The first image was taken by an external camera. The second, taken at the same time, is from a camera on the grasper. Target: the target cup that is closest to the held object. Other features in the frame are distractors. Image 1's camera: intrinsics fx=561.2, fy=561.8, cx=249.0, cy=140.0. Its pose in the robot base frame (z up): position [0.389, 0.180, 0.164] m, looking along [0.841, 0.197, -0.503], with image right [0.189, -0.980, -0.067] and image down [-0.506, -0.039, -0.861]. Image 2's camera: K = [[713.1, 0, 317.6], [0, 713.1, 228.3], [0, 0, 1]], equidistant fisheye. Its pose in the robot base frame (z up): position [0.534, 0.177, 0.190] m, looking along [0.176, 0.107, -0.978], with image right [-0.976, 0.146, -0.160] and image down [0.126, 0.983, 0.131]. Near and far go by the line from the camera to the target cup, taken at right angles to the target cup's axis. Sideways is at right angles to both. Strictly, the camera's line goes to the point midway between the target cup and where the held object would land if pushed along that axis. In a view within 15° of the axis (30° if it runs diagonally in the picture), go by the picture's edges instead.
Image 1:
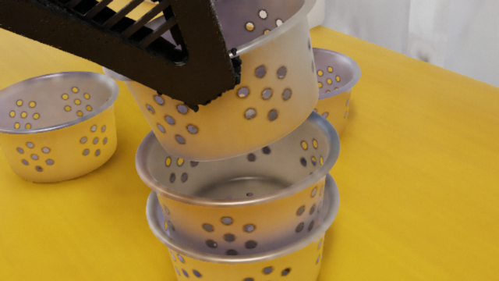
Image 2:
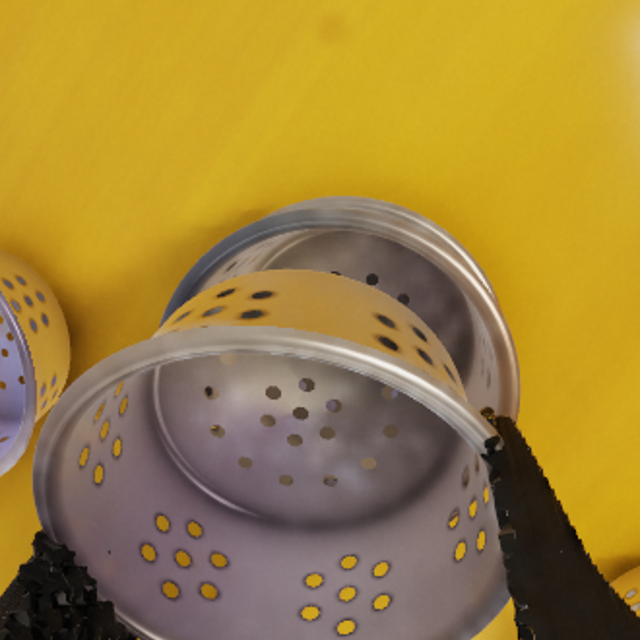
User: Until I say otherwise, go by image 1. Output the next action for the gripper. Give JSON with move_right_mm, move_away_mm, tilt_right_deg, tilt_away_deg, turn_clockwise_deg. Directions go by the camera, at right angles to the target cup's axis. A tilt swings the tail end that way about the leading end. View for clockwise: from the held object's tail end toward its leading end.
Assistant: {"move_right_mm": -2.0, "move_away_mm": -3.6, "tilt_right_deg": 13, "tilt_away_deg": -2, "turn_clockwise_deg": 0}
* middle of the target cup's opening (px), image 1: (236, 142)
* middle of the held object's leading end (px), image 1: (239, 116)
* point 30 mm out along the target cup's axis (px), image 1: (229, 66)
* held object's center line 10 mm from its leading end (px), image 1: (231, 92)
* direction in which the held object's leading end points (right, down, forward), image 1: [0.30, 0.83, 0.46]
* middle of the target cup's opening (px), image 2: (329, 398)
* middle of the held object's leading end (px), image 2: (301, 411)
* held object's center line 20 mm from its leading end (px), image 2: (286, 482)
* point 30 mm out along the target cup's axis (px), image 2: (301, 466)
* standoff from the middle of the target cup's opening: 9 mm
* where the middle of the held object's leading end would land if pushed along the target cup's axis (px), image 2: (309, 395)
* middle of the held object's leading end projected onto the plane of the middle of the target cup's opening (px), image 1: (241, 137)
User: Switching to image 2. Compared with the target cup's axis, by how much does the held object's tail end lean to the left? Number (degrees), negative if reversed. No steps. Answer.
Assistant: -8.1
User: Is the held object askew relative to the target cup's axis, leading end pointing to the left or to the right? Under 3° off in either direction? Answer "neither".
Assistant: left
